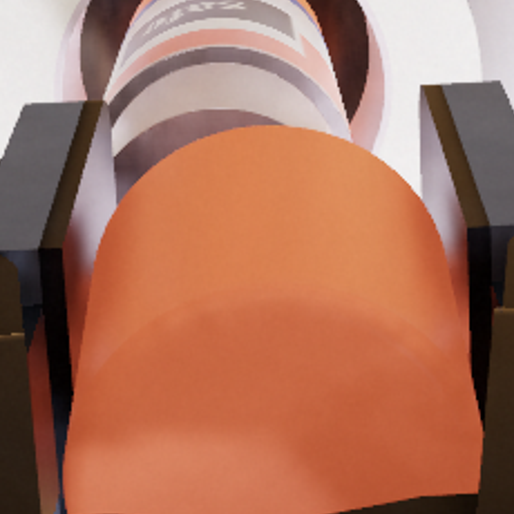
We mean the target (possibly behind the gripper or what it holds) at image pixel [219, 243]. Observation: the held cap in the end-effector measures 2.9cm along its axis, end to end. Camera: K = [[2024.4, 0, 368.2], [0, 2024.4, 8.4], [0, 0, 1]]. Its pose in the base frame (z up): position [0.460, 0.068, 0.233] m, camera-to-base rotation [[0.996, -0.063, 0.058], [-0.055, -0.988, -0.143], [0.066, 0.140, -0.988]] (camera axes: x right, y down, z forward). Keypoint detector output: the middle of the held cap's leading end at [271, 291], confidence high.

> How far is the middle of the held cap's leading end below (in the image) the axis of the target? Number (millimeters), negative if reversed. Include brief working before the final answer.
Leading end at [271, 291], target at [219, 243]
Gap along the axis ≈ 23.0 mm
Pushed straight on, it lands at [266, 218]
Its miss has a component of 23.8 px up in the image
Scale that way ≈ 11.21 px/mm
Offset = 23.8 / 11.21 = 2.1 mm
Answer: -2.1

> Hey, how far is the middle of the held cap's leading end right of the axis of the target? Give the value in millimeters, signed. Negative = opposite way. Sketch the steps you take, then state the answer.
Leading end at [271, 291], target at [219, 243]
Gap along the axis ≈ 23.0 mm
Pushed straight on, it lands at [266, 218]
Its miss has a component of 46.7 px right
Scale that way ≈ 11.52 px/mm
Offset = 46.7 / 11.52 = 4.1 mm
Answer: 4.1

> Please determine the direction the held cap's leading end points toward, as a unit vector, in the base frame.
[0.02, 0.16, -0.99]

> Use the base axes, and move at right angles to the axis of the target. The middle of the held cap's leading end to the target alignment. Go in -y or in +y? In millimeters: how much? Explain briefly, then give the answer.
Move right ≈ -4.1 mm, along [1.00, -0.05, 0.00]
Move down in the image ≈ 2.1 mm, along [-0.05, -1.00, 0.00]
y: -4.1 × -0.05 + 2.1 × -1.0 = -1.9 mm
Answer: 1.9 mm -y

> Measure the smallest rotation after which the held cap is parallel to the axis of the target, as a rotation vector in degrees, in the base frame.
[-9, 1, 0]

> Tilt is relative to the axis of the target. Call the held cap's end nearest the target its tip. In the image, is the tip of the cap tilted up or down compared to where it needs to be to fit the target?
up

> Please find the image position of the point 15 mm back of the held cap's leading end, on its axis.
[273, 384]

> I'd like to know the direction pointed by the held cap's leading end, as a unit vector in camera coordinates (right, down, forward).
[-0.06, -0.29, 0.95]

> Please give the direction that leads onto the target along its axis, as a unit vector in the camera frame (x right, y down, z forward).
[-0.07, -0.14, 0.99]
